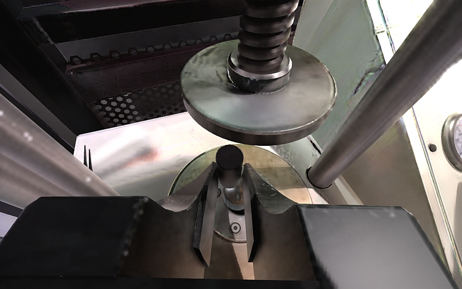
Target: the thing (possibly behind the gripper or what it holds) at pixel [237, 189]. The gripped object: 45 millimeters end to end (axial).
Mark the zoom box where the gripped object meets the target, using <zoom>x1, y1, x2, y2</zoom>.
<zoom>170, 110, 280, 220</zoom>
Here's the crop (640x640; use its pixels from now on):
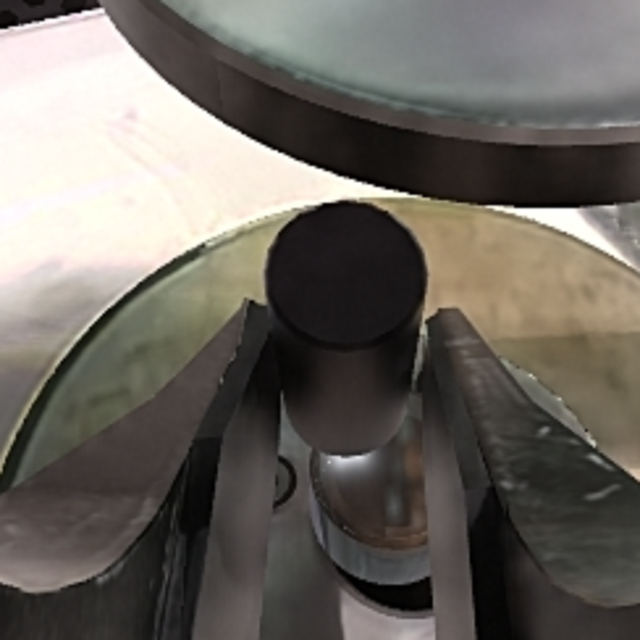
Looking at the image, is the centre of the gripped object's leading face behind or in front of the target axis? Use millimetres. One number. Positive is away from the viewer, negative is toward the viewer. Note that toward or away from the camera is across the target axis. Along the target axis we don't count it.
7.4
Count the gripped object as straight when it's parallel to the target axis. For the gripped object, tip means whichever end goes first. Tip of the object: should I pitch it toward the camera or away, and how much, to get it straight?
Toward, 9°
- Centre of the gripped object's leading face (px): (346, 396)
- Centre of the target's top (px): (394, 461)
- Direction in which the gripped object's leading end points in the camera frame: [0.00, 0.46, 0.89]
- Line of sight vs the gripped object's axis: 17°
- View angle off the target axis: 23°
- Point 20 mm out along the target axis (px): (401, 398)
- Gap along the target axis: 4.3 mm
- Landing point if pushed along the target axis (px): (346, 409)
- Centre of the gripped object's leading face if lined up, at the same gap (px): (396, 448)
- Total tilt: 9°
